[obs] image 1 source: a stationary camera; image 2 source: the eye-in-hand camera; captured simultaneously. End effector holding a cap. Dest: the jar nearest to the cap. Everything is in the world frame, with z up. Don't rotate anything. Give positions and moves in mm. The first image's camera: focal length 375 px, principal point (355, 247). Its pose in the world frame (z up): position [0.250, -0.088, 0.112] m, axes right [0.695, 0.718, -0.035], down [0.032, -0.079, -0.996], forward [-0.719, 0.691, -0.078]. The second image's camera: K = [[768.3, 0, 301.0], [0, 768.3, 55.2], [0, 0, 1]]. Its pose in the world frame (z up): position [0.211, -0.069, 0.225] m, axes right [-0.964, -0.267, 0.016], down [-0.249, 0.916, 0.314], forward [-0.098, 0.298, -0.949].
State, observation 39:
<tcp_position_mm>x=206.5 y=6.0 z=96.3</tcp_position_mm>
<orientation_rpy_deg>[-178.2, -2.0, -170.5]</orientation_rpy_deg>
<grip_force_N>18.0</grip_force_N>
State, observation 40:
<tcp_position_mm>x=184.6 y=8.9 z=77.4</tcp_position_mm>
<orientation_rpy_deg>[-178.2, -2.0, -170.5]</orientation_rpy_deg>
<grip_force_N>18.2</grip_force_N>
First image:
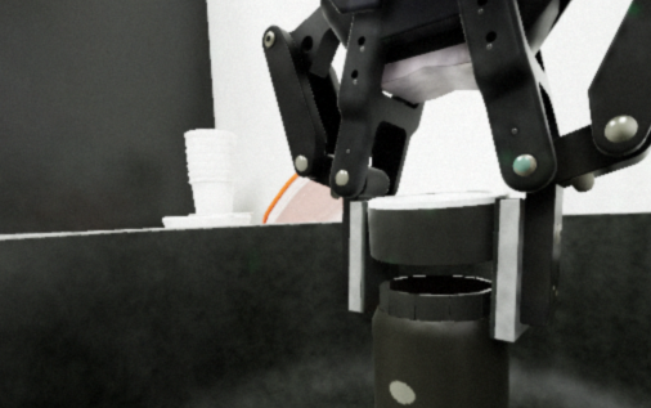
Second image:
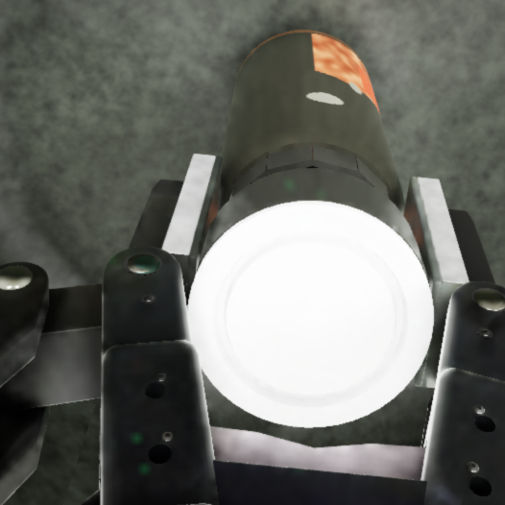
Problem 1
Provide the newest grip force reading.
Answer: 18.2 N
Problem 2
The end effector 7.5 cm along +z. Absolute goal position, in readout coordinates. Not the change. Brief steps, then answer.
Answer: Now at x=184.6 y=8.9 z=77.4
Move by x=0.0 y=0.0 z=75.0
x: 184.6 + 0.0 = 184.6
y: 8.9 + 0.0 = 8.9
z: 77.4 + 75.0 = 152.4
Answer: x=184.6 y=8.9 z=152.4
